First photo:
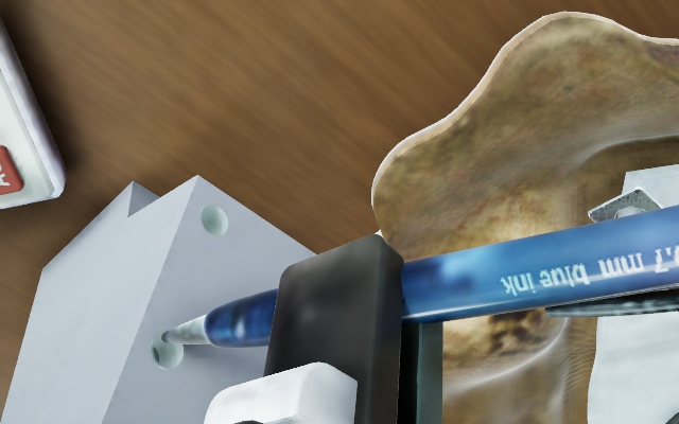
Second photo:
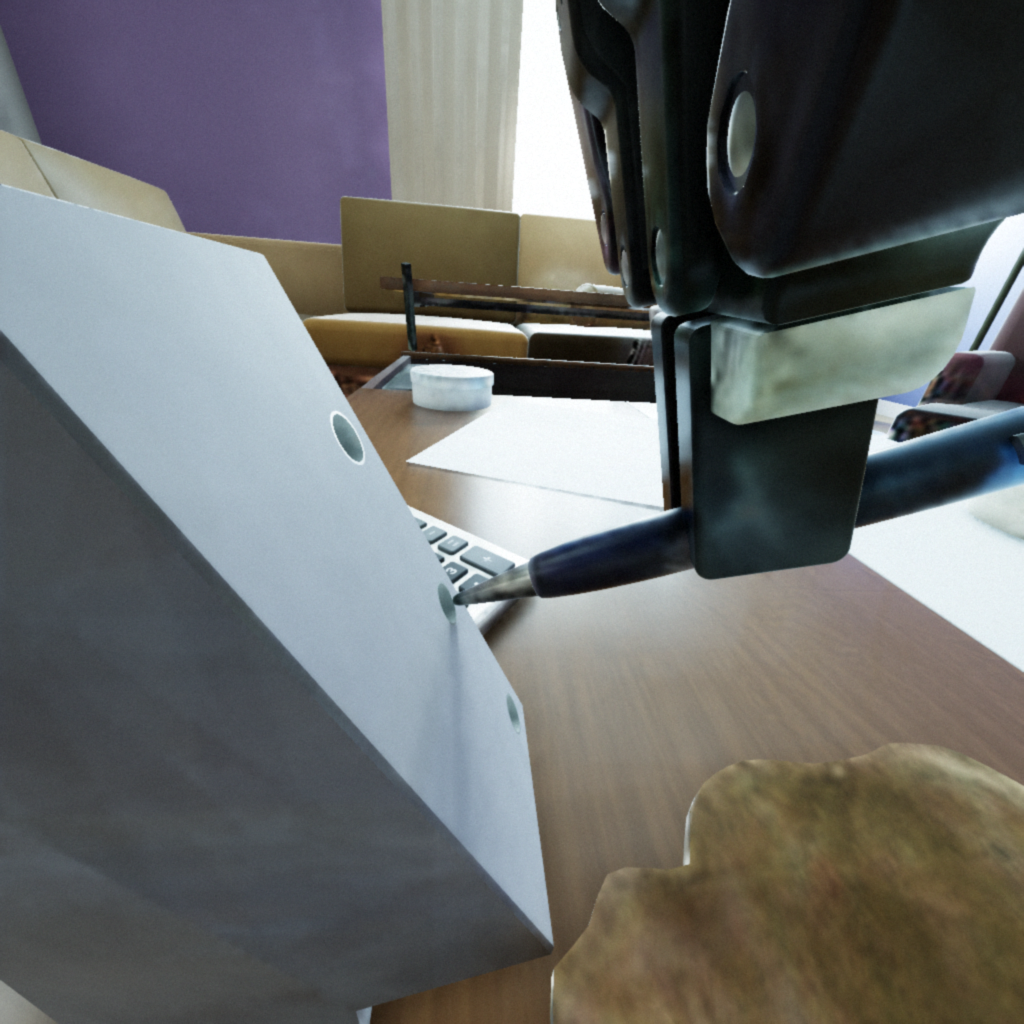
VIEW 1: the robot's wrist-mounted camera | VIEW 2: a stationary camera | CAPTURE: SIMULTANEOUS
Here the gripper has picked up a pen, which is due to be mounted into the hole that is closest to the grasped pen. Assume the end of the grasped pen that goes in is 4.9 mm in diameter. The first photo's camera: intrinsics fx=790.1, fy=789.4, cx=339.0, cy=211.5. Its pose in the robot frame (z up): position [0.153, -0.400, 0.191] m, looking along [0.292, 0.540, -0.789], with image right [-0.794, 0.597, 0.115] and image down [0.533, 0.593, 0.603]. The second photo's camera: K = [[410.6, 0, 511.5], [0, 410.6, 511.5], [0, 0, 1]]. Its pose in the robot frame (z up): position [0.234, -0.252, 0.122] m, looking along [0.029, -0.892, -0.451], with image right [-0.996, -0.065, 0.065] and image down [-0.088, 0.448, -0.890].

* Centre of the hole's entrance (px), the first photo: (167, 350)
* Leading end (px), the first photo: (162, 338)
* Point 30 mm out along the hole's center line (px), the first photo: (251, 320)
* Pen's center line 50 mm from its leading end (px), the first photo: (346, 306)
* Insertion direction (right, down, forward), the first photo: [-0.67, 0.31, 0.67]
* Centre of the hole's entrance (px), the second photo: (447, 602)
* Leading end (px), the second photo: (453, 601)
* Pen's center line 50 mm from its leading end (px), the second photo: (721, 526)
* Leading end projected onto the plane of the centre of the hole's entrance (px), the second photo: (451, 601)
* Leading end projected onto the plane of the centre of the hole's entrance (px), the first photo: (161, 338)
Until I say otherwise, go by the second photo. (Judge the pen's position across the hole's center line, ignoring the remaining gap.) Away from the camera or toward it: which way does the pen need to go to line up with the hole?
toward
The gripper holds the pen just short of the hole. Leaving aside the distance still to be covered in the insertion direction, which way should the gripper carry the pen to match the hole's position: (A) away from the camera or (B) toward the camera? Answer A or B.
B
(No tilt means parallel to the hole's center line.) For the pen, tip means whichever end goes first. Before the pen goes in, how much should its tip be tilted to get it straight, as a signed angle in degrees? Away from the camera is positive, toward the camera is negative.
-8°
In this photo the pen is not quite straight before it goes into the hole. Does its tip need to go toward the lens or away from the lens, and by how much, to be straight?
Toward the lens, 8°
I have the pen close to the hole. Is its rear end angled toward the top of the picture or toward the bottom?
Bottom
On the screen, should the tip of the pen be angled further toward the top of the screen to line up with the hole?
No
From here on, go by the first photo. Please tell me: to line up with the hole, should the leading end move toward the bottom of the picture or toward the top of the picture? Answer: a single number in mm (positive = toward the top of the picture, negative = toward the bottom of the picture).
-3
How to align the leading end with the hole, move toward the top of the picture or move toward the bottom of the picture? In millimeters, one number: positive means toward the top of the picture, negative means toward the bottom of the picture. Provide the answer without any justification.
-3
